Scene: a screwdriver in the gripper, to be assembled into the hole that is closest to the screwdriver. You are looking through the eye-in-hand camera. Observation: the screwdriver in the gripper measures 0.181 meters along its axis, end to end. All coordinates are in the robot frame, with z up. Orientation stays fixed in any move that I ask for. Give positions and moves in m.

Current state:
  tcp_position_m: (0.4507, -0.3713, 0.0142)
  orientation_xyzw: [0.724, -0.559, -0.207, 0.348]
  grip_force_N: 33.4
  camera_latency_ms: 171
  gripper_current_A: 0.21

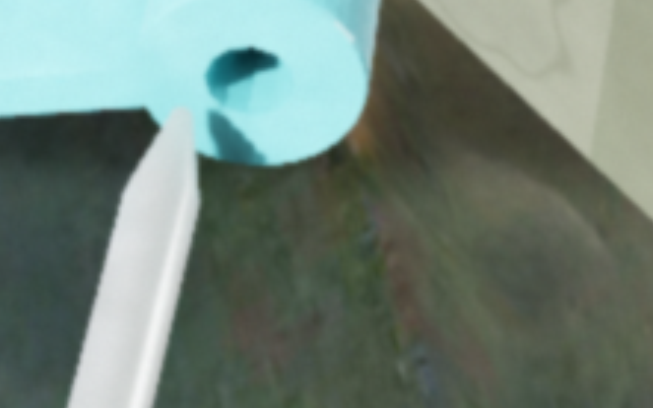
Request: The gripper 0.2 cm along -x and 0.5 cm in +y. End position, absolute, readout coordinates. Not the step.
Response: (0.4487, -0.3663, 0.0142)
